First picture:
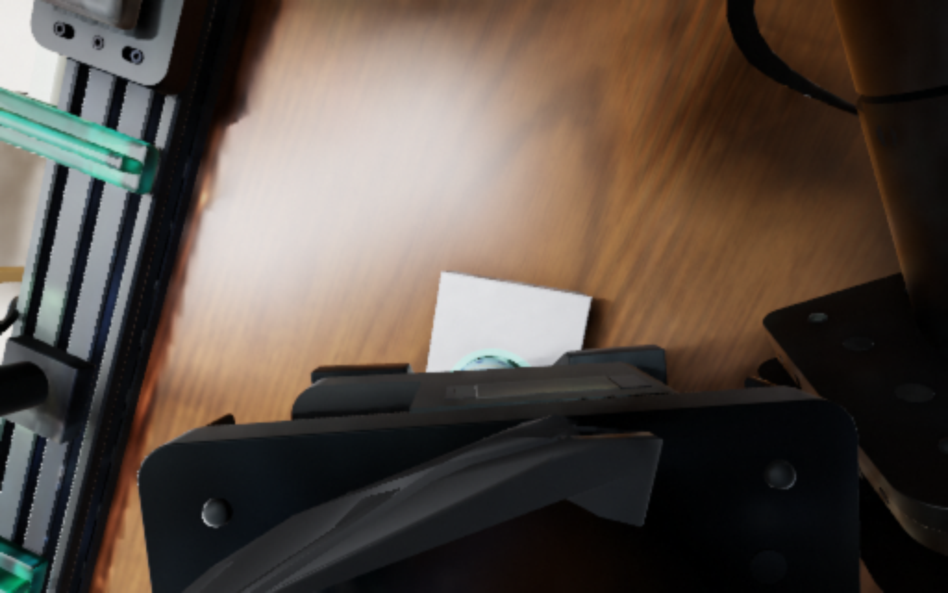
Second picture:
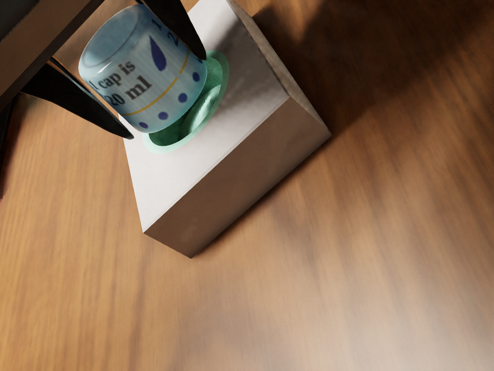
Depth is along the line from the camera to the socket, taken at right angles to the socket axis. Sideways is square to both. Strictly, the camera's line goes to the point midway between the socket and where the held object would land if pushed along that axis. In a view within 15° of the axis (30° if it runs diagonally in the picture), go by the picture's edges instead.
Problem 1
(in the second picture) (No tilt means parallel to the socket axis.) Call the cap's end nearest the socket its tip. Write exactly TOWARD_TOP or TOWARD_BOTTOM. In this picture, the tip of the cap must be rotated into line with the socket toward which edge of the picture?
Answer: TOWARD_TOP
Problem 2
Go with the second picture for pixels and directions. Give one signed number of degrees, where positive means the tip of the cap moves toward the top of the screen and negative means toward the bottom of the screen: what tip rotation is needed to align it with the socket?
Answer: 6.1
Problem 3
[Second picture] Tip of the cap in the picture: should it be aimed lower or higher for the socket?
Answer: higher
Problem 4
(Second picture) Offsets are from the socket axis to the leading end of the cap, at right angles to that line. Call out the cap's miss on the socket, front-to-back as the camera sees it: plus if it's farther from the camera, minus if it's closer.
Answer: +2 mm
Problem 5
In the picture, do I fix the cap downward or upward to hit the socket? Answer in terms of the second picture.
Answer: Fix it upward in the picture.
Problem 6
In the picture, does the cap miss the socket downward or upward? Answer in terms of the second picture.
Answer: It misses downward in the picture.
